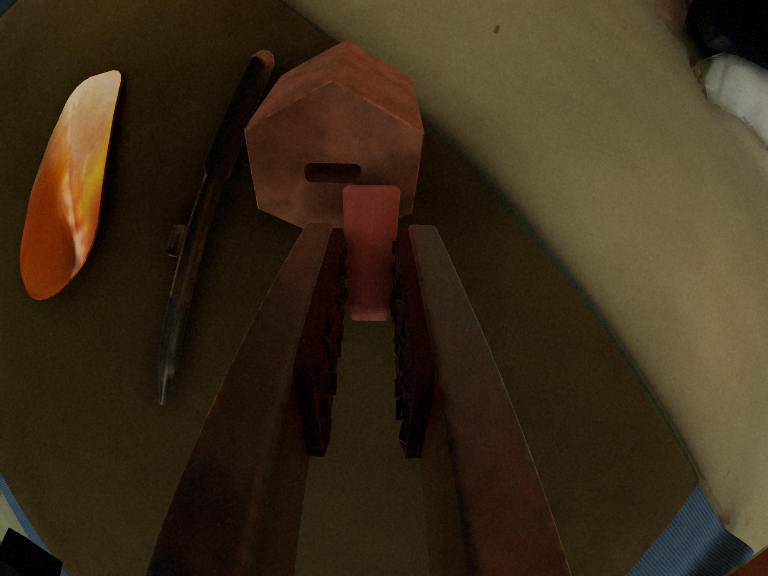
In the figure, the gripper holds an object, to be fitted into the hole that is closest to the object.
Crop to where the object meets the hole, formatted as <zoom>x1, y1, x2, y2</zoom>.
<zoom>260, 110, 480, 330</zoom>
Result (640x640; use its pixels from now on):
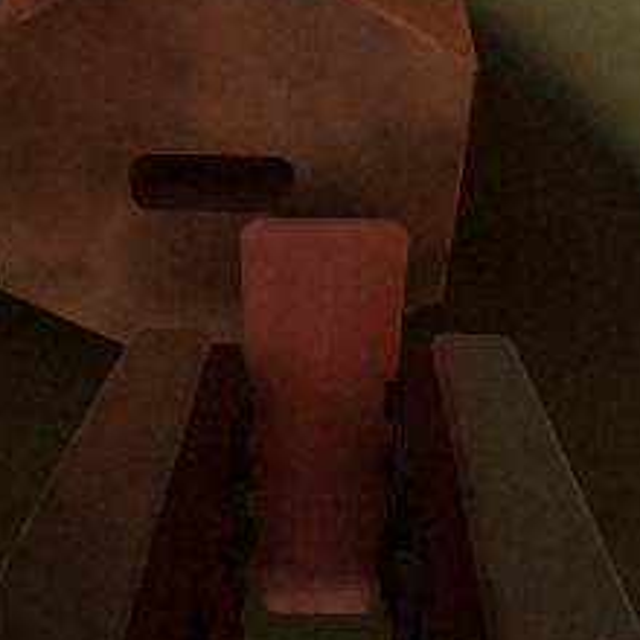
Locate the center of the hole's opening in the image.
(211, 183)
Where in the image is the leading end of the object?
(324, 232)
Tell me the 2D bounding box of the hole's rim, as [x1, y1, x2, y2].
[128, 153, 294, 213]
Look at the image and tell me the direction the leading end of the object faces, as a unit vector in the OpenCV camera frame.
[-0.01, -0.86, 0.51]
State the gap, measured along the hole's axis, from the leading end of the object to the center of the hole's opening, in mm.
7.8
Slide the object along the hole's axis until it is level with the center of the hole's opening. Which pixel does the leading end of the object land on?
(325, 182)
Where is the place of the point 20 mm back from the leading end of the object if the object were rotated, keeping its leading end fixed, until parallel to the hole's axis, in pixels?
(320, 401)
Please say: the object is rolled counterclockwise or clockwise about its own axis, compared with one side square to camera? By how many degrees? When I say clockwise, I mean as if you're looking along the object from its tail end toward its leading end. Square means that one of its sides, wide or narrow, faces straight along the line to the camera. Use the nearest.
1° counterclockwise
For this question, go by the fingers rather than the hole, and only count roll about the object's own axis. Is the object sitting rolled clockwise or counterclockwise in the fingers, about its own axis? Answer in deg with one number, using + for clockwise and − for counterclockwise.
0
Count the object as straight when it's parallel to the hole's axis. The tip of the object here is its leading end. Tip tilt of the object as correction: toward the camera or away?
As correction, the tip should be tilted 8° away from the camera.
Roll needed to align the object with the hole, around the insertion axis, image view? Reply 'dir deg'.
cw 2
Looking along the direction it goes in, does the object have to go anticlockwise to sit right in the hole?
No
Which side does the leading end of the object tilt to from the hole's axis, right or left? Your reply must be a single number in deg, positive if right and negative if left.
-1
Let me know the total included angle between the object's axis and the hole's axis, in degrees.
8
